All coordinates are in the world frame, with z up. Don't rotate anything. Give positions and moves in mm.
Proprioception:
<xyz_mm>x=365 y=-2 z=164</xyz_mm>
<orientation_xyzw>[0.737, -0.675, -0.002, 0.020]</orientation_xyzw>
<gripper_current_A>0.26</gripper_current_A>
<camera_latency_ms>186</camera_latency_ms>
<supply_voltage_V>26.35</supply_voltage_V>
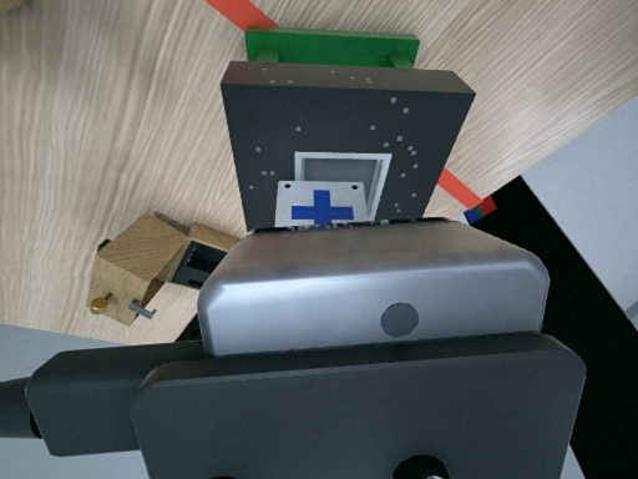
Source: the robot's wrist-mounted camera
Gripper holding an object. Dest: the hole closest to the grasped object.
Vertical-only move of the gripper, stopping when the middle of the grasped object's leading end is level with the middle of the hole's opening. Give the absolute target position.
x=365 y=-2 z=150
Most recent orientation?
[0.737, -0.675, -0.002, 0.020]
